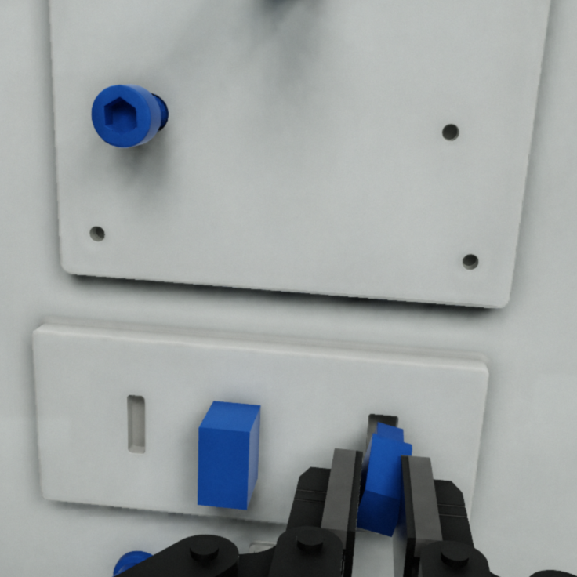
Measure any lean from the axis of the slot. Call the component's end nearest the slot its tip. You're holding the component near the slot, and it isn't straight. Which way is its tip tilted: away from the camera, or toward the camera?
toward
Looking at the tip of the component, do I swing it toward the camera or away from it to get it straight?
Away
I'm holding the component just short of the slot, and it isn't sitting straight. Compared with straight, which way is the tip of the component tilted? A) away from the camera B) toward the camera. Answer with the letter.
B
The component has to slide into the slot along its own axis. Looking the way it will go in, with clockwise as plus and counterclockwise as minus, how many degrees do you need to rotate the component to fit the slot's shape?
-14°
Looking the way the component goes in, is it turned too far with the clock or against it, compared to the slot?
With it
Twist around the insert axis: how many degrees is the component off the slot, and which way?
14°, clockwise
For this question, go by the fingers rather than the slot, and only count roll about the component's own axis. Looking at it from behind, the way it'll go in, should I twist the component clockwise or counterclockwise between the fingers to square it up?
counterclockwise
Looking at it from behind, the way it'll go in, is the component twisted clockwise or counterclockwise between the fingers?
clockwise
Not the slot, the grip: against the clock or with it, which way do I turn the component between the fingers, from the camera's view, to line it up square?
against
